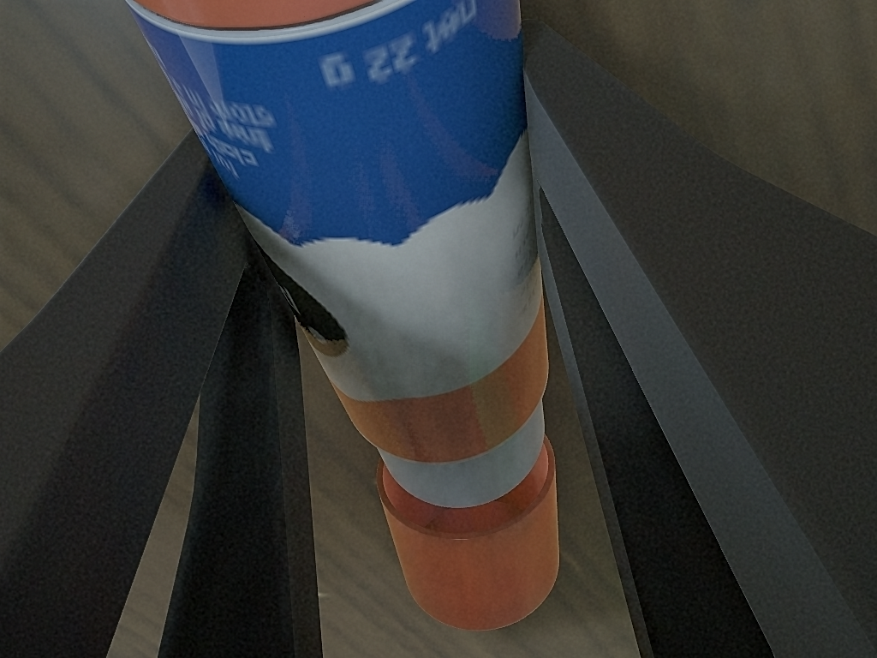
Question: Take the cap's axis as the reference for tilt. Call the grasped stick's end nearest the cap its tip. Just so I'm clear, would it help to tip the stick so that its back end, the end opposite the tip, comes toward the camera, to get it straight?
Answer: No

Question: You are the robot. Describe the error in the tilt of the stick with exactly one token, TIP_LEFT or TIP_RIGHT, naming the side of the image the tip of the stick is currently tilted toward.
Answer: TIP_RIGHT

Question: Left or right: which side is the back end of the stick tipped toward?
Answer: Left

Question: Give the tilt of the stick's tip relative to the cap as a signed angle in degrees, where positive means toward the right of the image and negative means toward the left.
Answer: +3°
